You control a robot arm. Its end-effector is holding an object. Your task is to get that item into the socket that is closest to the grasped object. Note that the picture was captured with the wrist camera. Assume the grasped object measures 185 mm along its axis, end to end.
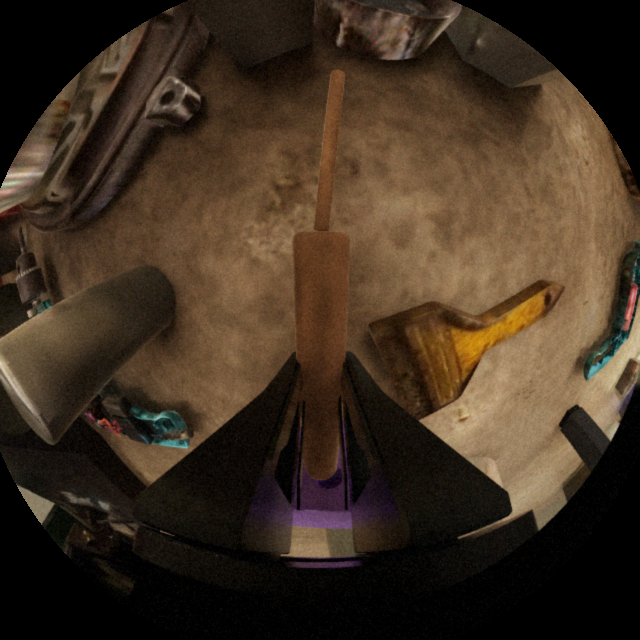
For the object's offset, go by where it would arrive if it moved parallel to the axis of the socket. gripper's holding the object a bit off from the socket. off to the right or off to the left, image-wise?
to the left

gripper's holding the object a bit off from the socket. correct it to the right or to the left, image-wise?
to the right

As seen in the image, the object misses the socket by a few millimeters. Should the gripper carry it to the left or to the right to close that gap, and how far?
To the right, 4 mm

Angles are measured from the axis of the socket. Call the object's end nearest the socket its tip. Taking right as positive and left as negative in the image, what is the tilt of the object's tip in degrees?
-8°

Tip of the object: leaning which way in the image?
Left

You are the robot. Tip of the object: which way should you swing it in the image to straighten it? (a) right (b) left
a

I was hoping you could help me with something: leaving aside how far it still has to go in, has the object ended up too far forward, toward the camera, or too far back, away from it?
forward

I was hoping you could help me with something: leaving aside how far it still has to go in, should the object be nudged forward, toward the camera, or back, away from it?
back
